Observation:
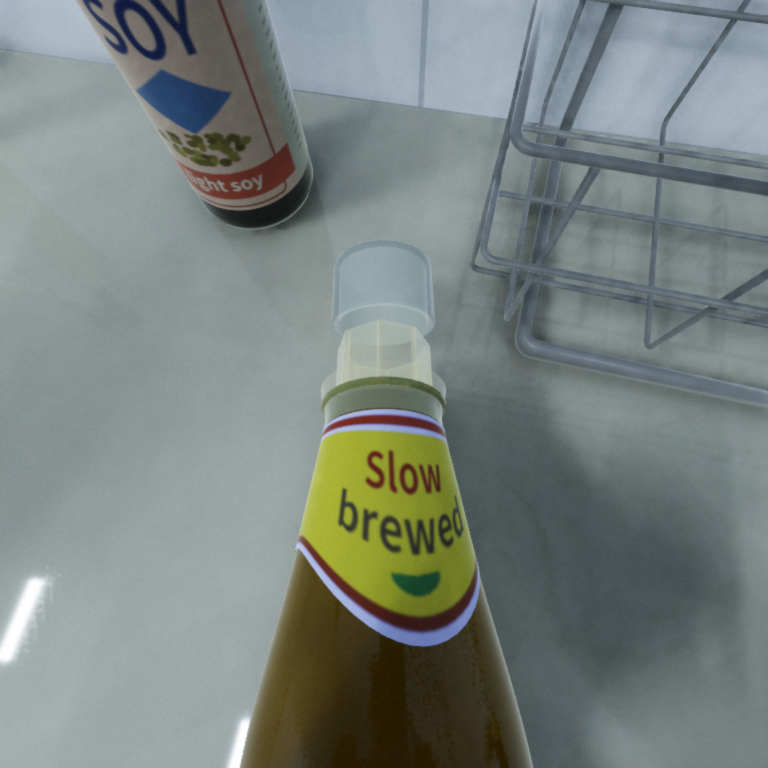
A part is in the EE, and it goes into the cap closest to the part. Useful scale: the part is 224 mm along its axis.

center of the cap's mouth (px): x=383, y=326
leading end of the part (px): x=383, y=347
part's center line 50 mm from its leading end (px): x=384, y=528
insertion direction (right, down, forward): [-0.01, -0.96, 0.29]
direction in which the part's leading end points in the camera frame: [-0.01, -0.87, 0.49]
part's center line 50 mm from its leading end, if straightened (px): x=385, y=531
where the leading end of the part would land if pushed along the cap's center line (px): x=383, y=316
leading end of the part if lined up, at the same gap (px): x=383, y=356
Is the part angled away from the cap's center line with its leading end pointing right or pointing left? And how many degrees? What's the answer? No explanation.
0 degrees
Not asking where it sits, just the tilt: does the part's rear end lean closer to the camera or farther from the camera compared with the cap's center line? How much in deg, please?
closer, 13 degrees
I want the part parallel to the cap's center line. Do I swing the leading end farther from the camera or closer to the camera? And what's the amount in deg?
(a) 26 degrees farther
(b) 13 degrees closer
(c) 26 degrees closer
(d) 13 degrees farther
b
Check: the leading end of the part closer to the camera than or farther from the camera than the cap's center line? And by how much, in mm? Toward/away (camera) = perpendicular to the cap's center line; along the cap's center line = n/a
closer, 6.8 mm
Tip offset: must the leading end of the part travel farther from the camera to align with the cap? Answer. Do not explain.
yes
